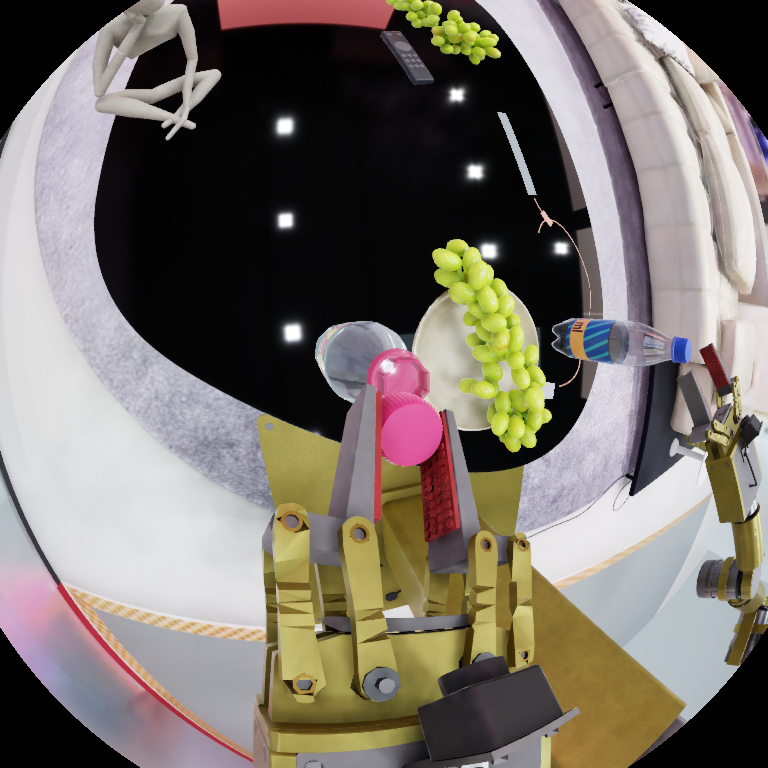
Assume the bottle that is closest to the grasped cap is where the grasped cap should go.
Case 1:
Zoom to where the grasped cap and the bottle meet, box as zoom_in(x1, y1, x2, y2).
zoom_in(320, 330, 530, 540)
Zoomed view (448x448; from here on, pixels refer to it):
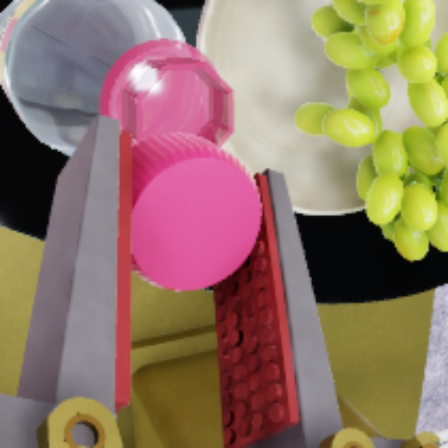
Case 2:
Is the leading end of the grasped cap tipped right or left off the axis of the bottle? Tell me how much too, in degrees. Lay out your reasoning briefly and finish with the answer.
Leading end at x=170, y=201
10 mm back along its center line: x=186, y=216
If it were straight, that would be at x=186, y=215
The difference has a component of 0.0 px right
At about 4.73 px/mm, that's 0.0 / 4.73 = 0.0 mm
Its tail end leans asin(0.0 / 10) = 0° that way
Answer: 0°
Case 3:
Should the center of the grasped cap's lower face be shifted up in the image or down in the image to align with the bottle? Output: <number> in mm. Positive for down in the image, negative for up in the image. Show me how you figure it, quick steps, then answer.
Leading end at x=170, y=201, bottle at x=186, y=115
Gap along the axis ≈ 9.0 mm
Pushed straight on, it lands at x=157, y=189
Its miss has a component of 72.3 px down in the image
Scale that way ≈ 4.34 px/mm
Offset = 72.3 / 4.34 = 16.7 mm
Answer: -16.7
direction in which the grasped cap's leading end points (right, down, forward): [-0.27, -0.18, 0.95]
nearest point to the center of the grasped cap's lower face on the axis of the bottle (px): x=201, y=122
